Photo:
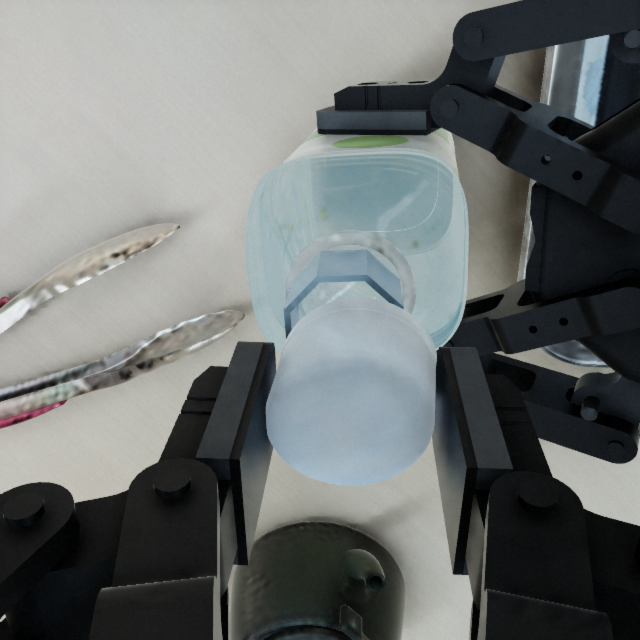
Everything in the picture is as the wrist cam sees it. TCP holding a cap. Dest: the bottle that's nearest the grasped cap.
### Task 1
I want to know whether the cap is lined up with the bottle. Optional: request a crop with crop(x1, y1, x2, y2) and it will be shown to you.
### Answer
crop(250, 230, 500, 480)
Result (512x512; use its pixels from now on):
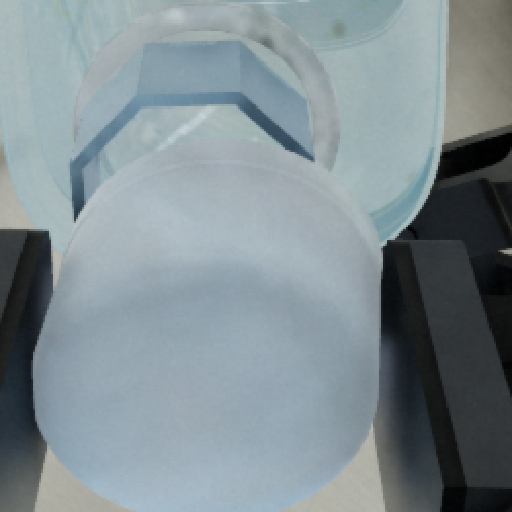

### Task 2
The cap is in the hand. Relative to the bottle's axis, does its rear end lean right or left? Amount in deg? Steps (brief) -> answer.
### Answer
Leading end at (222, 272)
20 mm back along its center line: (220, 405)
If it were straight, that would be at (222, 379)
The difference has a component of 1.4 px left
At about 11.3 px/mm, that's 1.4 / 11.3 = 0.1 mm
Its rear end leans asin(0.1 / 20) = 0° that way
=> 0 deg

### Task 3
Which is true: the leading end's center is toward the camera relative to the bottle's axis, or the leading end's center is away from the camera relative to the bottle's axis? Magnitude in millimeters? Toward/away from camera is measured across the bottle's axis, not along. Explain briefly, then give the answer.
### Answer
Leading end at (222, 272), bottle at (194, 206)
Gap along the axis ≈ 7.8 mm
Pushed straight on, it lands at (222, 238)
Its miss has a component of 30.4 px away from the camera
Scale that way ≈ 8.45 px/mm
Offset = 30.4 / 8.45 = 3.6 mm
=> Away, 3.6 mm

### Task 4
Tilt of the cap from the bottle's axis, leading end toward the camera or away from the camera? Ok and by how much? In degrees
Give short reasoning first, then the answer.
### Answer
Leading end at (222, 272)
20 mm back along its center line: (220, 405)
If it were straight, that would be at (222, 379)
The difference has a component of 27.2 px away from the camera
At about 9.55 px/mm, that's 27.2 / 9.55 = 2.8 mm
Its rear end leans asin(2.8 / 20) = 8° that way, so its leading end points toward the camera
=> Toward, 8 deg
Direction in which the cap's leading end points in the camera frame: [0.06, -0.54, 0.84]
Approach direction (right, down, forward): [0.05, -0.41, 0.91]
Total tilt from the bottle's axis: 8 deg
